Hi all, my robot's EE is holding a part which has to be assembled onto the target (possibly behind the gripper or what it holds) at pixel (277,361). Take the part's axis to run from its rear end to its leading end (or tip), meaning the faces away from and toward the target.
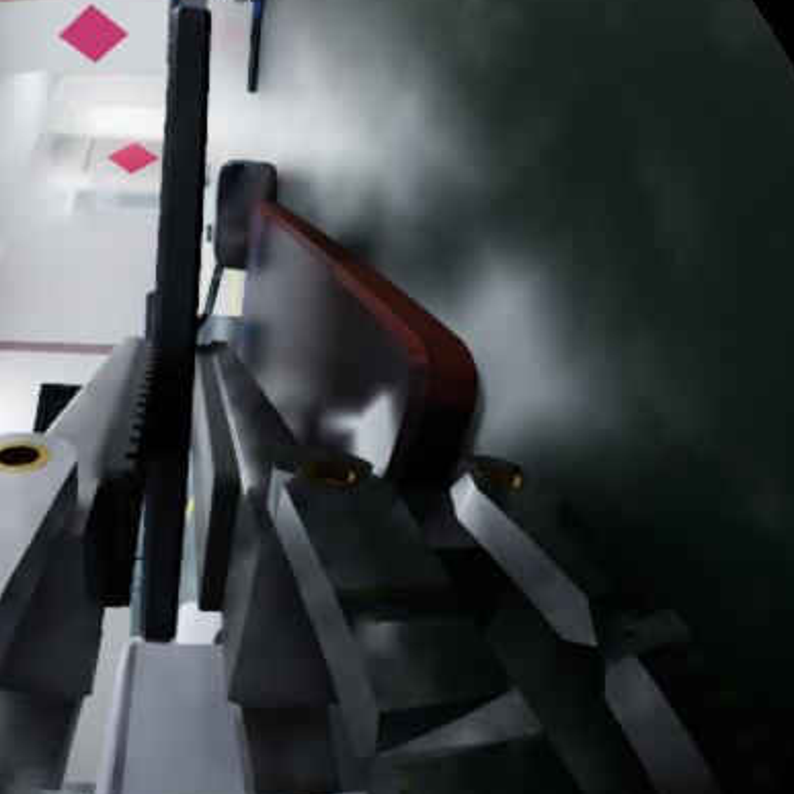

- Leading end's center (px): (188, 358)
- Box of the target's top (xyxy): [234, 200, 430, 674]
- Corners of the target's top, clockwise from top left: (252, 200), (430, 364), (301, 674), (234, 361)
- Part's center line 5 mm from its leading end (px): (171, 357)

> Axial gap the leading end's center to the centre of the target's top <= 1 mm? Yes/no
No
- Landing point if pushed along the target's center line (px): (280, 364)

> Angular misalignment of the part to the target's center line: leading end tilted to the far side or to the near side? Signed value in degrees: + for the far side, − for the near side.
-1.2

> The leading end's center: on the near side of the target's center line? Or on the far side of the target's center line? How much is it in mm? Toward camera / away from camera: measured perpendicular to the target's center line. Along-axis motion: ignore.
Hard to tell from this view: somewhere between 8 mm to the near side and 5 mm to the far side. A closer look or another angle would help.
